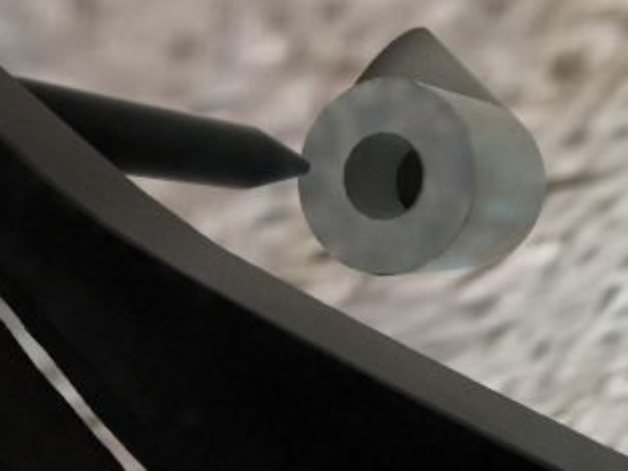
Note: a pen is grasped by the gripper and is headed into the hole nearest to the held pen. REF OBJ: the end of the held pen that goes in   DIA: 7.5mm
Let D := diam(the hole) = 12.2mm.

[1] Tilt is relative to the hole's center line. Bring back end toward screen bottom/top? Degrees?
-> Toward screen bottom, 1.6°
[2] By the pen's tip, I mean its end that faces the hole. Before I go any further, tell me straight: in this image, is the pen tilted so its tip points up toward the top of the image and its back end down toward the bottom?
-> No
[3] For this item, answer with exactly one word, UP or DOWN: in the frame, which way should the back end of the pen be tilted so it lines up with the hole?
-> DOWN
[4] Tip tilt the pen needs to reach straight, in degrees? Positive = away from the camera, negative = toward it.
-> +4.5°
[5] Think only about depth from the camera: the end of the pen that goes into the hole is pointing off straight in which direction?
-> Toward the camera
